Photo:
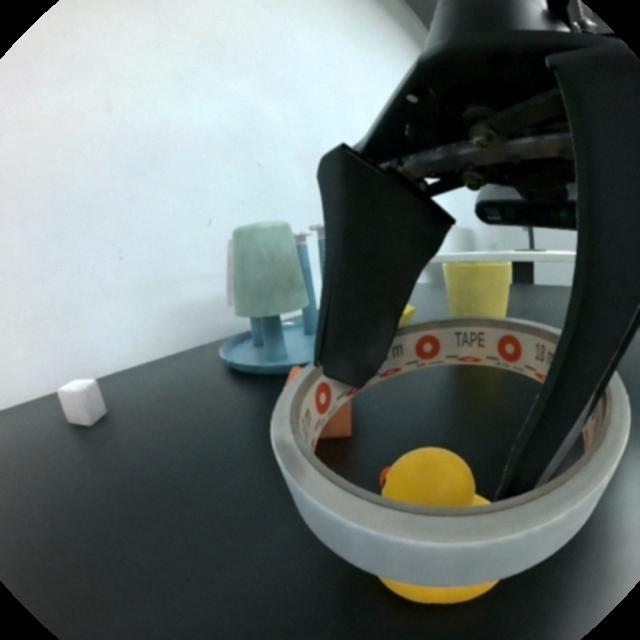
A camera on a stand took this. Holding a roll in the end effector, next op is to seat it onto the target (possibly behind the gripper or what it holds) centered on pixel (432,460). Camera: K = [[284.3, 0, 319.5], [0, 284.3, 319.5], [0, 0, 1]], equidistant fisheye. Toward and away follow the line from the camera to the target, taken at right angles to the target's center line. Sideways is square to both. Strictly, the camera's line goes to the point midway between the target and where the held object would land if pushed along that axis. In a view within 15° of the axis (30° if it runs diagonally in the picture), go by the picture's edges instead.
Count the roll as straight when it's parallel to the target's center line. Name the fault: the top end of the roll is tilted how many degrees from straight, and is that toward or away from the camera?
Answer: 5 degrees toward the camera
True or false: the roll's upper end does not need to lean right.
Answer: false
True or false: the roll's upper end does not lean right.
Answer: true
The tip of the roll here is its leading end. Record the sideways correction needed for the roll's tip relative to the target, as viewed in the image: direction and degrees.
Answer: Left, 4°
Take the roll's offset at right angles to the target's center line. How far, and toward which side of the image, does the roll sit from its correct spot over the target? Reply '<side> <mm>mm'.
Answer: right 4.0mm
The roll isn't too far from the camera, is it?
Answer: Yes, it is.
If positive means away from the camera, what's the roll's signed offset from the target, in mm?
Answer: +5.8 mm
